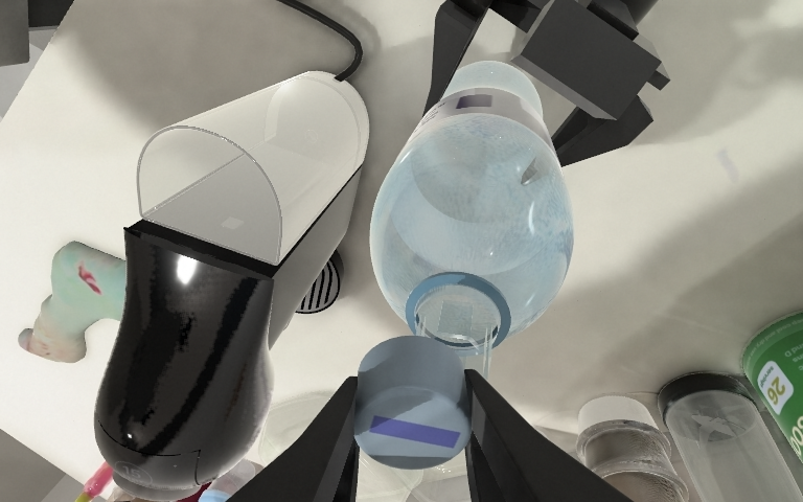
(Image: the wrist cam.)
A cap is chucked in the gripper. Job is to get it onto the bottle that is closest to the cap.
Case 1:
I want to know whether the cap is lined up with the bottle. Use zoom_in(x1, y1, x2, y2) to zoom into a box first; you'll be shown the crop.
zoom_in(290, 260, 530, 500)
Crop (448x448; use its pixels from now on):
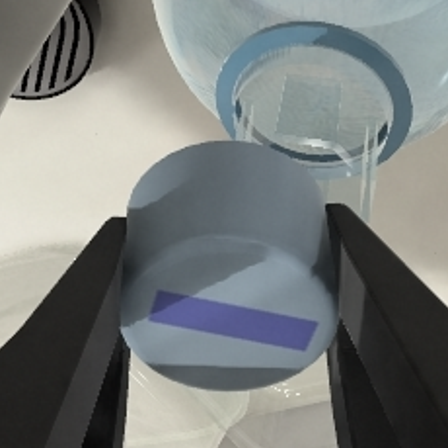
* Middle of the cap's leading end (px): x=226, y=220
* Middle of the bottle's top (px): x=299, y=190
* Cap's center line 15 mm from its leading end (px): x=228, y=307
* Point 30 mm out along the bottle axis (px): x=273, y=384
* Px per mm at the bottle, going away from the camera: 4.8
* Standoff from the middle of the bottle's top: 7.0 mm
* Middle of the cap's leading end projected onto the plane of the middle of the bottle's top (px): x=235, y=184
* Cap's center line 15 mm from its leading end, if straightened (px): x=205, y=312

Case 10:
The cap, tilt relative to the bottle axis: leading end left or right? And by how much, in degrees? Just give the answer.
Left, 11 deg

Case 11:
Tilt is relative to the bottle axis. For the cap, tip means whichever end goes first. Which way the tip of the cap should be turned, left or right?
It should be turned to the right.

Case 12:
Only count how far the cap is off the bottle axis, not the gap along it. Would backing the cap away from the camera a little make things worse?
Yes

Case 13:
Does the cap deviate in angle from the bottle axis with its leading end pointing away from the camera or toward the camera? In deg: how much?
Away, 6 deg

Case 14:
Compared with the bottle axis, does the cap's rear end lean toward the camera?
Yes
